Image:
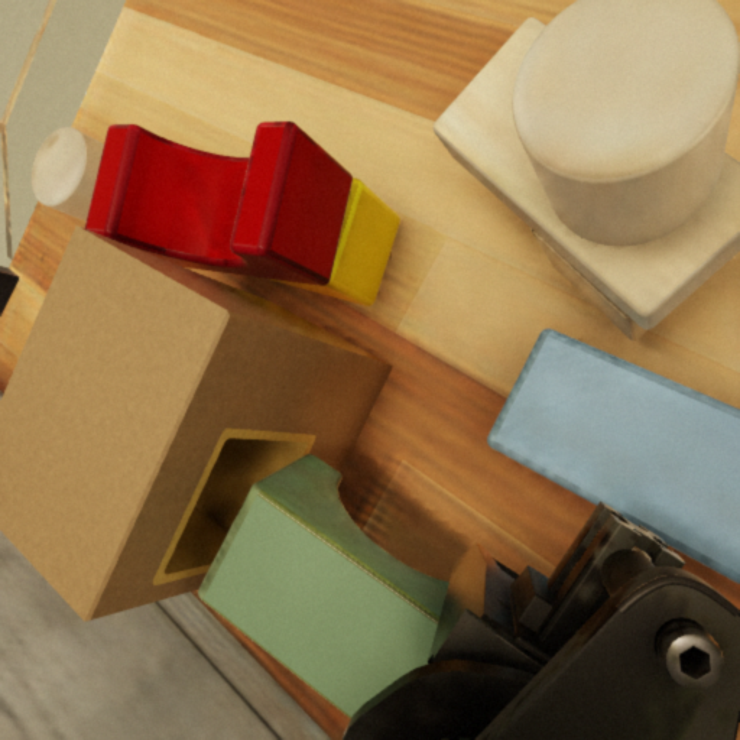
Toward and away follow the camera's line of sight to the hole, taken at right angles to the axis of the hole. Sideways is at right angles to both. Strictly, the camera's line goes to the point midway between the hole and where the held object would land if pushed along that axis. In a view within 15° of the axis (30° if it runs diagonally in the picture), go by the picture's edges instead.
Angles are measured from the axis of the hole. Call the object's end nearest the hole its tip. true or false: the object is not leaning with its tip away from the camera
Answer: true
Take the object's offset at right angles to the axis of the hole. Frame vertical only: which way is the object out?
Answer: Toward the bottom
